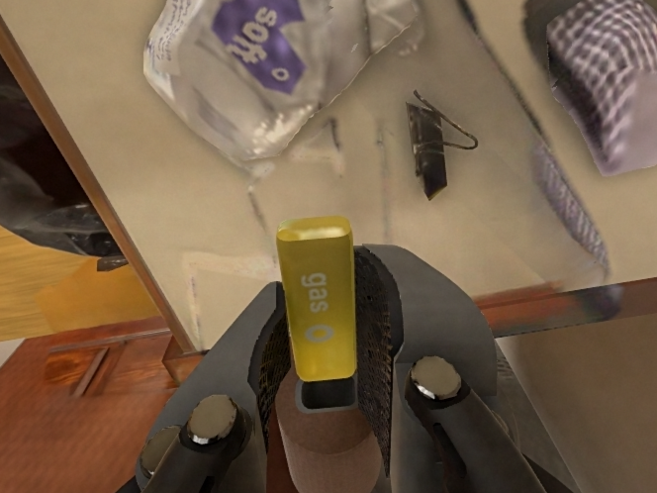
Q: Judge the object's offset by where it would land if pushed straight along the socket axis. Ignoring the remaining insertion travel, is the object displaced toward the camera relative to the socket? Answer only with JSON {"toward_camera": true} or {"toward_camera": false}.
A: {"toward_camera": true}
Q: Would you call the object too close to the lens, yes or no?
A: Yes
